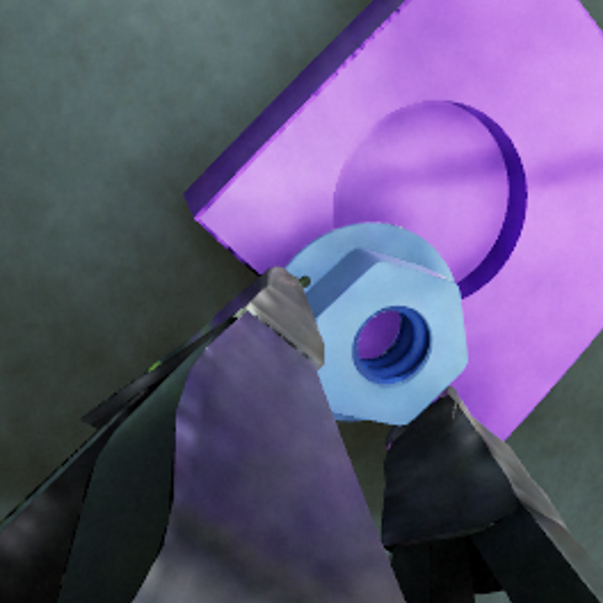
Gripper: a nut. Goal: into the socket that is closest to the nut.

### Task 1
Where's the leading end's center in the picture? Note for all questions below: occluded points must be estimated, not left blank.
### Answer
[363, 323]
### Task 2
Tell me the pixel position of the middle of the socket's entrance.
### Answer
[435, 207]
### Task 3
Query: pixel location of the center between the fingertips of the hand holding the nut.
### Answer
[357, 344]
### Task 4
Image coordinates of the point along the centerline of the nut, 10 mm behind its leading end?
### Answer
[386, 342]
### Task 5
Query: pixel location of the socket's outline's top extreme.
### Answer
[436, 100]
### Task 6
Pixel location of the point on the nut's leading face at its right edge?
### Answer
[455, 310]
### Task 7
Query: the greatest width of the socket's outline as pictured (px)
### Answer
212 px
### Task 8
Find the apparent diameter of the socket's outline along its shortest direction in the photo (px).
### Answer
189 px
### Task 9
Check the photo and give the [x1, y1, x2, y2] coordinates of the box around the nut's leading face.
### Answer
[261, 221, 455, 417]
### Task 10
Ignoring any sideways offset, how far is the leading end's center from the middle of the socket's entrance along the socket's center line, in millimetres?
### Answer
12.4 mm
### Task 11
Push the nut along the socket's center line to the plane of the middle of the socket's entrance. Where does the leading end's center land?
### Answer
[341, 300]
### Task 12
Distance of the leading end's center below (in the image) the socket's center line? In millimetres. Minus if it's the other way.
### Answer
15.9
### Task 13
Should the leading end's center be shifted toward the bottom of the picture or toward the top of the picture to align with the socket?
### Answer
up
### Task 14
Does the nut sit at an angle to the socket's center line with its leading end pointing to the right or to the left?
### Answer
left
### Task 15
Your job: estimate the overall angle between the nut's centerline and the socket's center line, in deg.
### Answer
4 degrees
